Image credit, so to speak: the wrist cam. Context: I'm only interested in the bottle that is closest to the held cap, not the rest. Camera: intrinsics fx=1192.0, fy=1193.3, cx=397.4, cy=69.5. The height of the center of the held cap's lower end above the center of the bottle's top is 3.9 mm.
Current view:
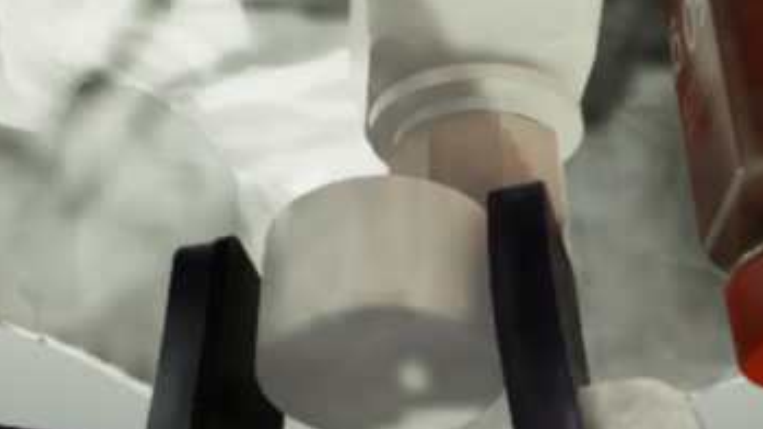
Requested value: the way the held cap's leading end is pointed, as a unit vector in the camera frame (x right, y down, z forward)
[0.00, -0.69, 0.72]
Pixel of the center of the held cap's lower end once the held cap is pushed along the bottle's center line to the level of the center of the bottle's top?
(383, 225)
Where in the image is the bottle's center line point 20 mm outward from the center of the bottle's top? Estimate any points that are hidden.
(487, 398)
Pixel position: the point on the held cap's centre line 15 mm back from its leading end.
(382, 357)
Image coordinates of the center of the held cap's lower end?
(383, 253)
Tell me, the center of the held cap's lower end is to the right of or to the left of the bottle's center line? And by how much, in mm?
Left, 13 mm
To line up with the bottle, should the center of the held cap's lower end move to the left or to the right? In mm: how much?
Right, 13 mm
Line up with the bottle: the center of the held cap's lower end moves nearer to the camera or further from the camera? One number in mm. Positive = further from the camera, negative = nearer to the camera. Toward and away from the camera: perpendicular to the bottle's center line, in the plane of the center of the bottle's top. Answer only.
8
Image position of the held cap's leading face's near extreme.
(378, 175)
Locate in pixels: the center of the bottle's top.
(480, 250)
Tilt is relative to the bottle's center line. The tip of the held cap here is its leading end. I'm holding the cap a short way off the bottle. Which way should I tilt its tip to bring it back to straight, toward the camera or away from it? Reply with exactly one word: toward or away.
toward
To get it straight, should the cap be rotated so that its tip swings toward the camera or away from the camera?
Toward the camera
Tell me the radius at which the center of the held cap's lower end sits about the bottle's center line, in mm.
15 mm
